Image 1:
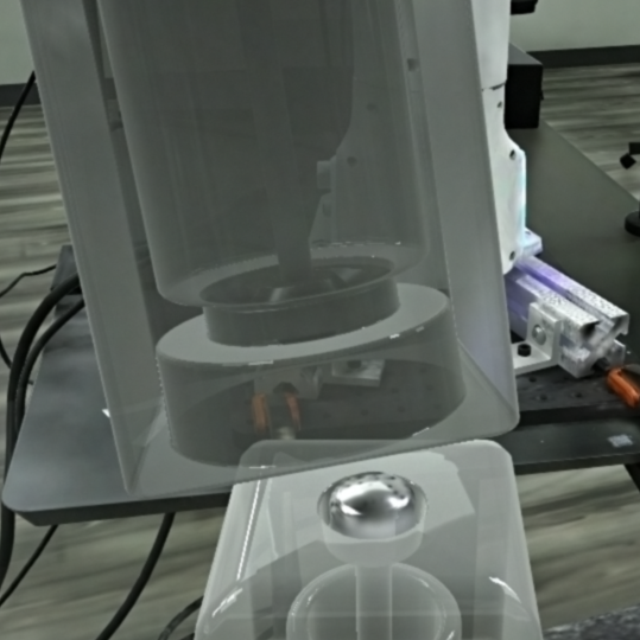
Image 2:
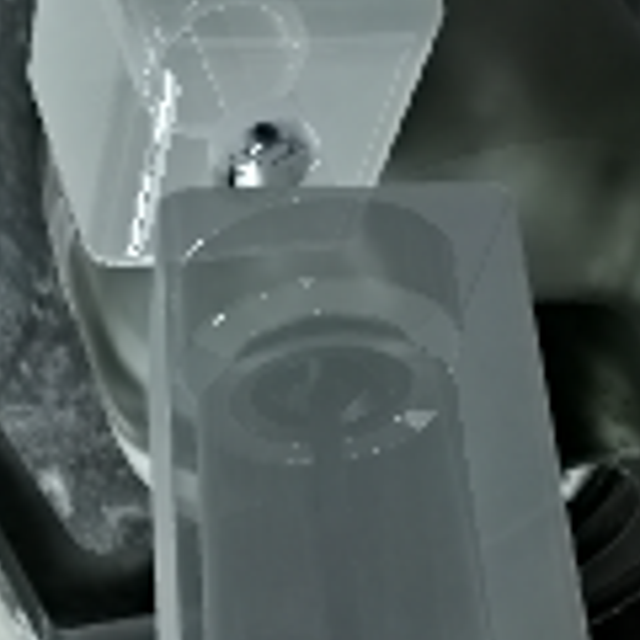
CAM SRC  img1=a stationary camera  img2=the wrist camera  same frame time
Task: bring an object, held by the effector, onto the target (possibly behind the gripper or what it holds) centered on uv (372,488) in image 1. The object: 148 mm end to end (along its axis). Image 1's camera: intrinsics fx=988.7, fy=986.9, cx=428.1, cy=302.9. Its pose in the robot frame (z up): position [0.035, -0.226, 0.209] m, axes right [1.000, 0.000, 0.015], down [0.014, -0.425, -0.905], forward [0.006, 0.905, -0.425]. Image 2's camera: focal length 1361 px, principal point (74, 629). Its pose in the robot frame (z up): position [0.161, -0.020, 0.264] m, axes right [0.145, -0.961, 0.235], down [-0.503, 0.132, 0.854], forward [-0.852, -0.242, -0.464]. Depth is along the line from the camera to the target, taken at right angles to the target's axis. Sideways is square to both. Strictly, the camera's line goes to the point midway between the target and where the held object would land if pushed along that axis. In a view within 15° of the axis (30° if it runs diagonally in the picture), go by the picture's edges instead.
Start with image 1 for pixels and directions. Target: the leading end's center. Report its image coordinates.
(319, 406)

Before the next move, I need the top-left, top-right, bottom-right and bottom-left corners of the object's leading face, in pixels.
(163, 386), (452, 337), (527, 433), (123, 508)

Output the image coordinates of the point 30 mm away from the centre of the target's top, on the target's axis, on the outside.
(370, 305)

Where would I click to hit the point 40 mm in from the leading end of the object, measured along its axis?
(271, 115)

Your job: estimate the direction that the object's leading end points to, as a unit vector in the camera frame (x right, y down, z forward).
[0.13, 0.96, 0.23]

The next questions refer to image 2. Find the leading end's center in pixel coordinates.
(311, 290)

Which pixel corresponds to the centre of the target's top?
(272, 177)

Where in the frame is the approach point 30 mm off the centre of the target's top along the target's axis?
(339, 331)

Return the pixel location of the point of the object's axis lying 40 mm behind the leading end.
(335, 536)

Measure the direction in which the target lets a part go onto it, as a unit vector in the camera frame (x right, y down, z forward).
[-0.23, -0.85, 0.46]

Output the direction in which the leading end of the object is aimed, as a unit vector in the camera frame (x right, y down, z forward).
[-0.02, -0.93, 0.38]

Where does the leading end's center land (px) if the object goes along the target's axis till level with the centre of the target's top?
(279, 213)

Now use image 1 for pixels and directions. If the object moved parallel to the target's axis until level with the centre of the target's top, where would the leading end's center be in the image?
(322, 500)

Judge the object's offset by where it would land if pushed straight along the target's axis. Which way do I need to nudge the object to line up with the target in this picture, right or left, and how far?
Right, 7 mm

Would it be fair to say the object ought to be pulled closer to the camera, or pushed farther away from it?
pushed

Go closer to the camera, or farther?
Farther.

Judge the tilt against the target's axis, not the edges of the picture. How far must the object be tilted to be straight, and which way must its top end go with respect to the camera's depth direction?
12 degrees, top end toward the camera

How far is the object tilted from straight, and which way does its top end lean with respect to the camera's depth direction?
12 degrees, top end away from the camera

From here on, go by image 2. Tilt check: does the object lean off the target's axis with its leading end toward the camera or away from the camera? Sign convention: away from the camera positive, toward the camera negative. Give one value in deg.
-1
